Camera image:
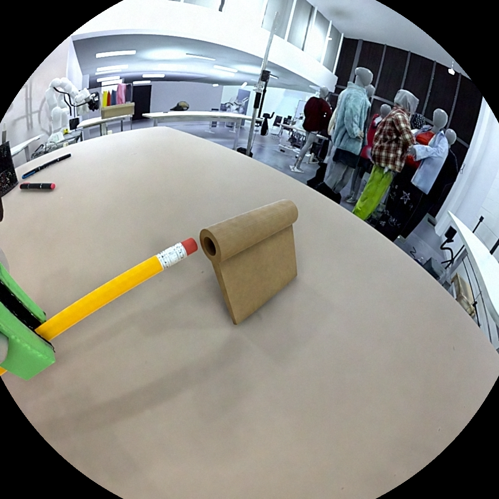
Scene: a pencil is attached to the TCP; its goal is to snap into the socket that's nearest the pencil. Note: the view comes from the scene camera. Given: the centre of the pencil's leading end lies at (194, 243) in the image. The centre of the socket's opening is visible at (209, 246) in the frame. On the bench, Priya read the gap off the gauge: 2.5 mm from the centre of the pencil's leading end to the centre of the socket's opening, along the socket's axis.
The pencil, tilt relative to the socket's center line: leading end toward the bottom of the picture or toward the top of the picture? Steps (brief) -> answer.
Leading end at (194, 243)
50 mm back along its center line: (96, 299)
If it were straight, that would be at (91, 292)
The difference has a component of 8.3 px toward the bottom of the picture
At about 2.58 px/mm, that's 8.3 / 2.58 = 3.2 mm
Its back end leans asin(3.2 / 50) = 4° that way, so its leading end points toward the top of the picture
So: Up

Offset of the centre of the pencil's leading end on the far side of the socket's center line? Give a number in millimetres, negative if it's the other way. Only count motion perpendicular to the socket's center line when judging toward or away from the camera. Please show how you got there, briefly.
Leading end at (194, 243), socket at (209, 246)
Gap along the axis ≈ 2.5 mm
Pushed straight in, it lands at (198, 241)
Its miss has a component of 7.8 px to the far side
Scale that way ≈ 0.98 px/mm
Offset = 7.8 / 0.98 = 8.0 mm
So: 8.0

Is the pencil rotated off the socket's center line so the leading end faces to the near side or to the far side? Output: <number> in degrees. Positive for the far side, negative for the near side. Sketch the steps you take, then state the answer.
If it were straight, the pencil would be seen about 67° from end-on
It's seen about 70° from end-on
Its back end leans 70 - 67 = 3° to the far side, so its leading end points to the near side
So: -3
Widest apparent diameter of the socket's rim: 21 px
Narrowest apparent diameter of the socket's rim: 9 px
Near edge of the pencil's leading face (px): (196, 242)
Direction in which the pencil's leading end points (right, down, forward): [0.71, -0.45, 0.54]
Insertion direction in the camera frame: [0.70, -0.38, 0.60]
